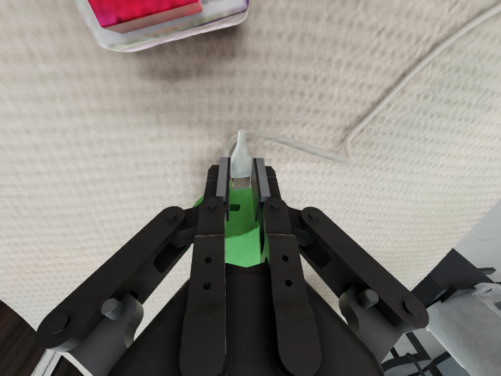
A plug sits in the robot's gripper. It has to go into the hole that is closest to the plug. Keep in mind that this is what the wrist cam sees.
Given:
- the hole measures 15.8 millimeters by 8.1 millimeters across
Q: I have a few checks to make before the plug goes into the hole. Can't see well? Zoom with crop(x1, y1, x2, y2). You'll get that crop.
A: crop(150, 120, 290, 260)
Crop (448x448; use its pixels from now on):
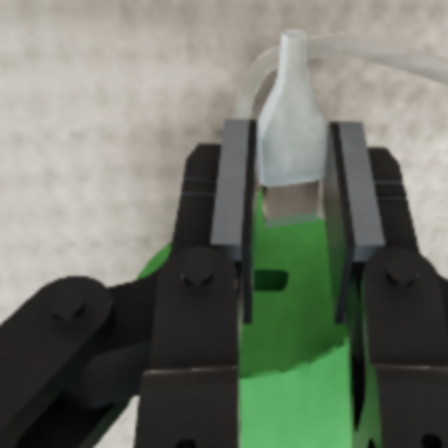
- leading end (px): x=289, y=221
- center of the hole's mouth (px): x=255, y=280
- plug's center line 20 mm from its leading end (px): x=291, y=144
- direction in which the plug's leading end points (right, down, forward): [-0.05, 0.82, 0.57]
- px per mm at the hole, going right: 4.2
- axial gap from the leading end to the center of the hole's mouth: 14.8 mm
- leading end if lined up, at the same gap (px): x=247, y=230
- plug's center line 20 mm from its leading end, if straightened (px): x=281, y=144
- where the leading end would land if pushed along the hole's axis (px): x=294, y=271

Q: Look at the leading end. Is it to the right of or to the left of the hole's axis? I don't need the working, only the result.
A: right

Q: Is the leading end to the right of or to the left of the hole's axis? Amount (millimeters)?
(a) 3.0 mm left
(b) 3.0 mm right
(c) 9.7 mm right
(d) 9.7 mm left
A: c

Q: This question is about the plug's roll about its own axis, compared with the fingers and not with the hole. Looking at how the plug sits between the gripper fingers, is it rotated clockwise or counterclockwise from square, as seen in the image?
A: Counterclockwise

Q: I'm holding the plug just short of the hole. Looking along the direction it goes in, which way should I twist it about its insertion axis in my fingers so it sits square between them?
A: Clockwise

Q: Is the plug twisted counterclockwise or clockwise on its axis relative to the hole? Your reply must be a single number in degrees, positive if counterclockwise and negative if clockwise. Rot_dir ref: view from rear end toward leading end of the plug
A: 23.6

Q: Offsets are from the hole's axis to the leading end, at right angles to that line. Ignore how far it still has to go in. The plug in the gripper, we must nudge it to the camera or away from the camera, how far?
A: To the camera, 1.2 mm.

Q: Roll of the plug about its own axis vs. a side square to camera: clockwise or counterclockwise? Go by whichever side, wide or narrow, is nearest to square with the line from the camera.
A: counterclockwise
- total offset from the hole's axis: 9.8 mm
